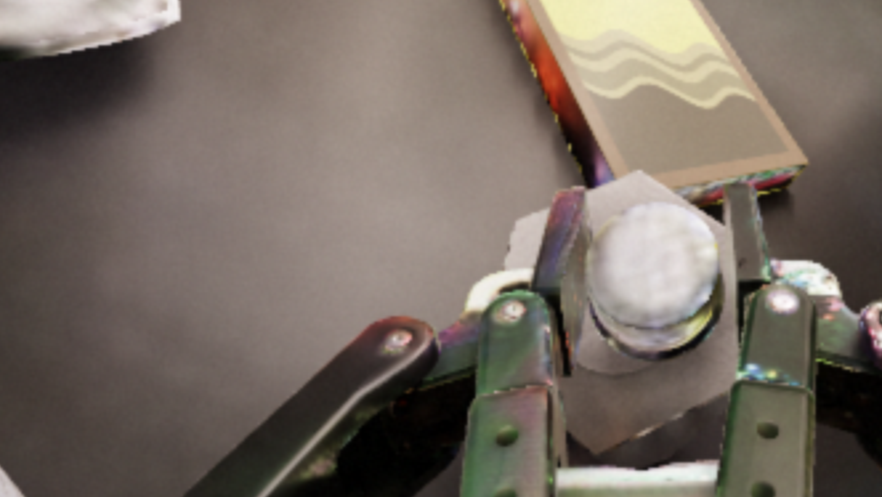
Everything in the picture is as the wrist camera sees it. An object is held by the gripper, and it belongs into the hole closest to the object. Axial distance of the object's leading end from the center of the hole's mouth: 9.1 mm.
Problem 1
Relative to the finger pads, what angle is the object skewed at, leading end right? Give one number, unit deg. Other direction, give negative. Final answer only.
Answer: 0

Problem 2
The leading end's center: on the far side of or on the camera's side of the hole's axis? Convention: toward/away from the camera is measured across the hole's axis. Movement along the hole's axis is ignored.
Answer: camera's side
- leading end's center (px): [656, 293]
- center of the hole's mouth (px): [619, 298]
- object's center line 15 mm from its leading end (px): [652, 267]
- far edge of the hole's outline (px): [600, 234]
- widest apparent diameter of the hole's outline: 146 px
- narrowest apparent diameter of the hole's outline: 137 px
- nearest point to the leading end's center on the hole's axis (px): [615, 288]
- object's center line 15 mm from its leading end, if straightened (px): [652, 274]
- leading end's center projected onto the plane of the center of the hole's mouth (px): [659, 303]
